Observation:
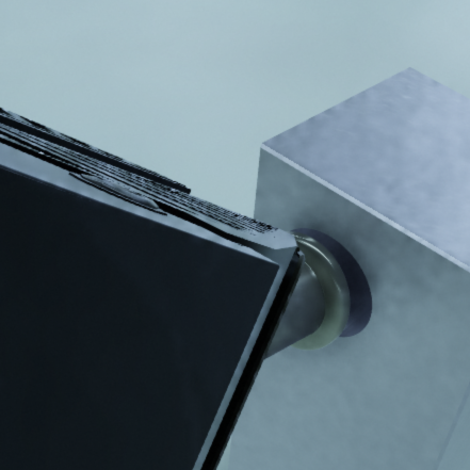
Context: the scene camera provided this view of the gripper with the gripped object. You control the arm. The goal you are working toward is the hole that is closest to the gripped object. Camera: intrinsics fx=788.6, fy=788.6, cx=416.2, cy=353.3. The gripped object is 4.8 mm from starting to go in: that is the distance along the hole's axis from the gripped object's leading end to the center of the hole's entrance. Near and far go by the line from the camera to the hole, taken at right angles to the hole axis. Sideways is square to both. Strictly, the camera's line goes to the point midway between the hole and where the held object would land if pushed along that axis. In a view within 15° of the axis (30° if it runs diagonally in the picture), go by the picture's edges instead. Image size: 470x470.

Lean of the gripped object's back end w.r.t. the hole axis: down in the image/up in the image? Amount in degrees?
8° up

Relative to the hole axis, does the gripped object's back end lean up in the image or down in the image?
Up

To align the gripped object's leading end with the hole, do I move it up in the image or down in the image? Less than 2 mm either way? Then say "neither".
neither

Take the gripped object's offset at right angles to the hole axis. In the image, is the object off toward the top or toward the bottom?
Top

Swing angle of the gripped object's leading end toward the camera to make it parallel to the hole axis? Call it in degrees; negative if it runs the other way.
8

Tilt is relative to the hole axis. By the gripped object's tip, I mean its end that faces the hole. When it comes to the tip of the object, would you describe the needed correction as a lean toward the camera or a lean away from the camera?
Toward

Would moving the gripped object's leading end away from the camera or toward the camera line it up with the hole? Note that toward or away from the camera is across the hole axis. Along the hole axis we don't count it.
Away

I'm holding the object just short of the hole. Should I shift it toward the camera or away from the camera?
I should shift it away from the camera.
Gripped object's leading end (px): (302, 289)
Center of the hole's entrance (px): (321, 284)
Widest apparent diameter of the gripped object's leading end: 121 px
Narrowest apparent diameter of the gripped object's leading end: 87 px
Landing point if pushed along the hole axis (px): (321, 275)
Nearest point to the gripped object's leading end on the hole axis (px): (303, 298)
